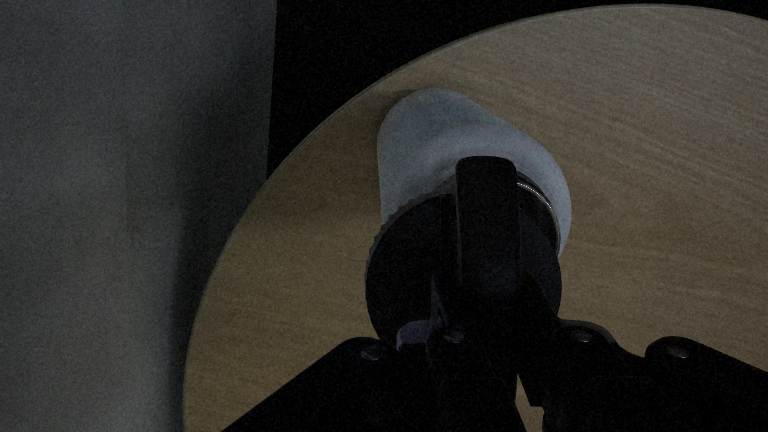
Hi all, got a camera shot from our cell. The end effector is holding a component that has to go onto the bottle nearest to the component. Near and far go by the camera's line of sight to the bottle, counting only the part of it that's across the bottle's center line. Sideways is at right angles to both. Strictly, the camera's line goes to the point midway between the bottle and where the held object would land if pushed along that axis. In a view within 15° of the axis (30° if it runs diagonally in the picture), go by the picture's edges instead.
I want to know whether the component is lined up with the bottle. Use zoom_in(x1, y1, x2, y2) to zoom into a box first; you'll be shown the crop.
zoom_in(200, 70, 560, 430)
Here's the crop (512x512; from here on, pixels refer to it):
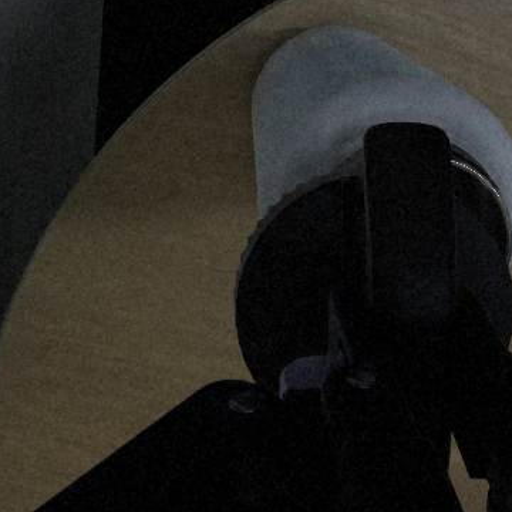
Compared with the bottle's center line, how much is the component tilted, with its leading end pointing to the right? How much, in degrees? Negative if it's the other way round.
-5
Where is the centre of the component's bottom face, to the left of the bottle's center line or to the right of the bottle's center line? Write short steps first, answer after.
Leading end at (363, 294), bottle at (416, 249)
Gap along the axis ≈ 23.8 mm
Pushed straight on, it lands at (351, 262)
Its miss has a component of 64.3 px to the left
Scale that way ≈ 3.41 px/mm
Offset = 64.3 / 3.41 = 18.9 mm
Answer: Left
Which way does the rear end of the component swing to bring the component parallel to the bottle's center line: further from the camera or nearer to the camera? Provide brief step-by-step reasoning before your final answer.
Leading end at (363, 294)
50 mm back along its center line: (399, 347)
If it were straight, that would be at (397, 389)
The difference has a component of 35.1 px nearer to the camera
At about 4.29 px/mm, that's 35.1 / 4.29 = 8.2 mm
Its rear end leans asin(8.2 / 50) = 9° that way, so its leading end points further from the camera
Answer: Further
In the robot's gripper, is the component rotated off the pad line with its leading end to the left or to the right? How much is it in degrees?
Left, 1 deg
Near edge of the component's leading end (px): (305, 179)
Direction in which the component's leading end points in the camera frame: [-0.03, -0.11, 0.99]
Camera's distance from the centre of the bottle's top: 24.6 cm
